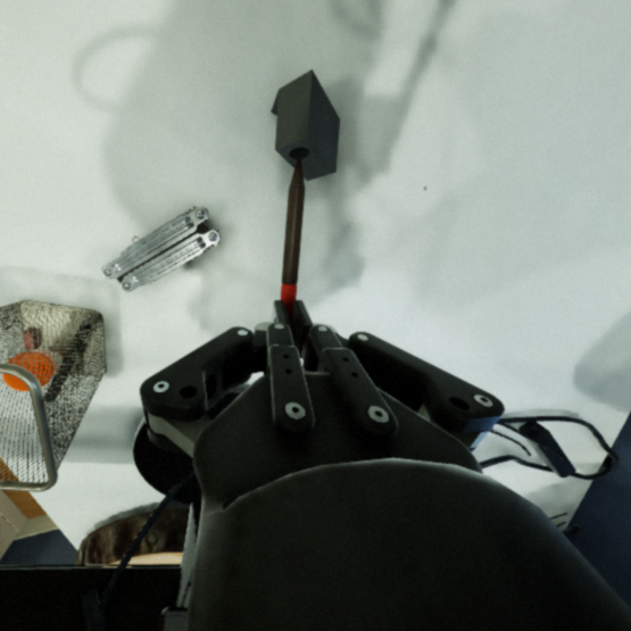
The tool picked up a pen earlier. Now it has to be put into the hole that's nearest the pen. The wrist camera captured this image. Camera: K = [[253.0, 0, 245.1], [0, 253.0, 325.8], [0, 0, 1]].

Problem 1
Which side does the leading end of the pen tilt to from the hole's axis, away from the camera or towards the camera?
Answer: Towards
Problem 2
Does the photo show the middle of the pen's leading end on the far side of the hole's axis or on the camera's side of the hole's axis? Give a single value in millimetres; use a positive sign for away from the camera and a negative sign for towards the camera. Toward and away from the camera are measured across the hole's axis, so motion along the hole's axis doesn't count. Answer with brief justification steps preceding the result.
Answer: Leading end at (299, 158), hole at (299, 153)
Gap along the axis ≈ 0.8 mm
Pushed straight in, it lands at (299, 157)
Its miss has a component of 3.9 px away from the camera
Scale that way ≈ 1.04 px/mm
Offset = 3.9 / 1.04 = 3.8 mm
Final answer: 3.8
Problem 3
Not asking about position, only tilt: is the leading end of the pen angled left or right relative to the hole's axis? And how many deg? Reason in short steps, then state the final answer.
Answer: Leading end at (299, 158)
50 mm back along its center line: (292, 245)
If it were straight, that would be at (293, 243)
The difference has a component of 0.8 px left
At about 1.62 px/mm, that's 0.8 / 1.62 = 0.5 mm
Its tail end leans asin(0.5 / 50) = 1° that way, so its leading end points right
Final answer: Right, 1°
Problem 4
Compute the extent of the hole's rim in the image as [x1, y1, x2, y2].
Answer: [289, 147, 309, 159]
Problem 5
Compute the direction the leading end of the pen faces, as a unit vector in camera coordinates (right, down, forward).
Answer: [0.05, -0.98, -0.18]
